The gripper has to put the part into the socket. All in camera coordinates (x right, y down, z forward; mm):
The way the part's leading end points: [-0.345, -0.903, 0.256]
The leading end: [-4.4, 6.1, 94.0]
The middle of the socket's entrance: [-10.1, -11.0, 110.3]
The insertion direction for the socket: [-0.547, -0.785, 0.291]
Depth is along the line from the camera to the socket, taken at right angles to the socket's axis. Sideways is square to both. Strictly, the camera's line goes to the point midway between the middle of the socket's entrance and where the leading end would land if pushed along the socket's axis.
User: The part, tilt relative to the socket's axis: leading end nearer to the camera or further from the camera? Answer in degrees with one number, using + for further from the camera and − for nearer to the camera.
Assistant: -2.3

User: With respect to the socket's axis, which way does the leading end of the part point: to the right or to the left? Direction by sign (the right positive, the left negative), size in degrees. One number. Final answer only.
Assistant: 13.4

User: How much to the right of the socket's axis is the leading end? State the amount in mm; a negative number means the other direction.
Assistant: -6

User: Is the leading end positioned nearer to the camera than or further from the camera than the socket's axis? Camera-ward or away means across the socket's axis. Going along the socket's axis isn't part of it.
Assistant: nearer
